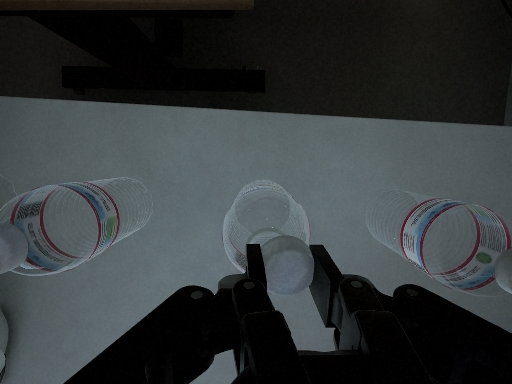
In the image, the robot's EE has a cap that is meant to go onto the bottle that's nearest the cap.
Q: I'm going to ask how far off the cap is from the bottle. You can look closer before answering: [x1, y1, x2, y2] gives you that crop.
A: [210, 190, 340, 320]
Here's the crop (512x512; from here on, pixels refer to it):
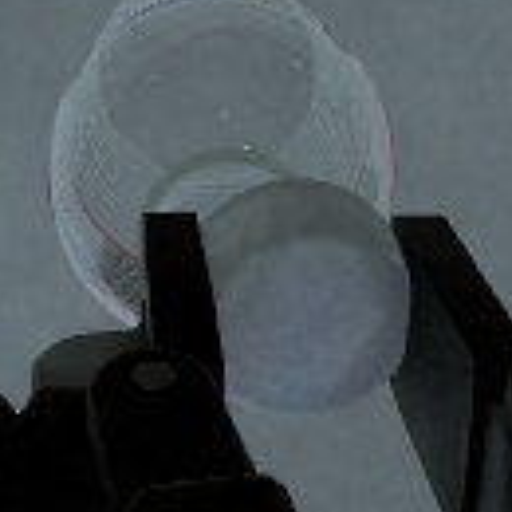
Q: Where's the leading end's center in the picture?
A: [291, 277]
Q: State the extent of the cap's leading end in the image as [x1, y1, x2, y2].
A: [182, 176, 400, 372]
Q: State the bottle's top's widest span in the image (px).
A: 161 px
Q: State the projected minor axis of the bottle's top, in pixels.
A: 154 px
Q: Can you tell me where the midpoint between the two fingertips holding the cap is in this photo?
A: [288, 282]
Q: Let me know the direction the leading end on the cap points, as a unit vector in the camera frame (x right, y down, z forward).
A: [-0.05, -0.30, 0.95]
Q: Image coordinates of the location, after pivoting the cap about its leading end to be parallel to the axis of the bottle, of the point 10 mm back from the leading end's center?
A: [298, 302]
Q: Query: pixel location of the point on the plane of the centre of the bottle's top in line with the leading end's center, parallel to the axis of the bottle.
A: [282, 245]
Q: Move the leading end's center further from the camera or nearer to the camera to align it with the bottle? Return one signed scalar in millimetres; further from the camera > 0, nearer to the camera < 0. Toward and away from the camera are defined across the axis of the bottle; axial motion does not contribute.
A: 1.0
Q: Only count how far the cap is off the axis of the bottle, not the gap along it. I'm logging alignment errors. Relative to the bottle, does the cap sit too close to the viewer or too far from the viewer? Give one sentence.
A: It sits too close to the viewer.
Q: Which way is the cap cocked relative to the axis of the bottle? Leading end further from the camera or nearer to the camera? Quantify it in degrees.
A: nearer, 12°
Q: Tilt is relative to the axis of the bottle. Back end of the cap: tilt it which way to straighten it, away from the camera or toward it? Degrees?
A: Toward the camera, 12°
